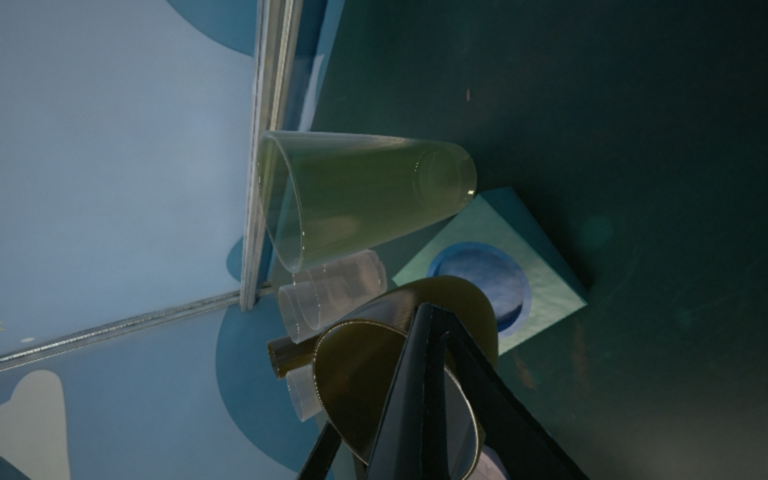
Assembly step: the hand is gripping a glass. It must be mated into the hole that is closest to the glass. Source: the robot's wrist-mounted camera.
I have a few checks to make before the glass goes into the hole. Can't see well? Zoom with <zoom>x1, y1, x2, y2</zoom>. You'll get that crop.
<zoom>330, 210, 570, 450</zoom>
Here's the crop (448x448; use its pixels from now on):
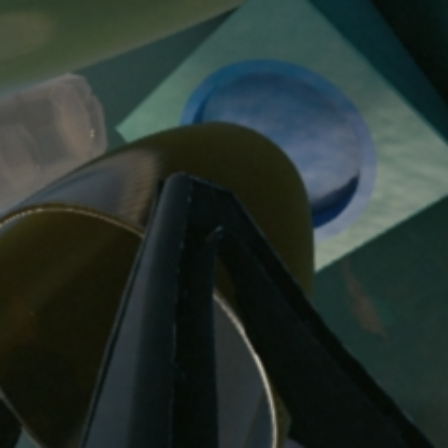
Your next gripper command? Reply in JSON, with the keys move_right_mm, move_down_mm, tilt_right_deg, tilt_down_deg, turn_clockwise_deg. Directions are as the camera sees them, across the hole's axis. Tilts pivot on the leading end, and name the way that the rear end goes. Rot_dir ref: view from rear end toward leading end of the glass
{"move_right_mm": 4.5, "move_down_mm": -3.1, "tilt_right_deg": 0, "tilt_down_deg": -1, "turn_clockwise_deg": 0}
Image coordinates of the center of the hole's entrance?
(269, 154)
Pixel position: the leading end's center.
(230, 192)
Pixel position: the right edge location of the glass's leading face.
(309, 212)
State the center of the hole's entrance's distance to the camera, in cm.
21.7 cm
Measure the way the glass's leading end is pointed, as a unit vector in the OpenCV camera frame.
[0.51, -0.26, 0.82]
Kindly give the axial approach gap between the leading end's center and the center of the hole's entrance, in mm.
27.0
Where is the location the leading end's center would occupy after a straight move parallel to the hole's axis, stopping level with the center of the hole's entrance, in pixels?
(255, 160)
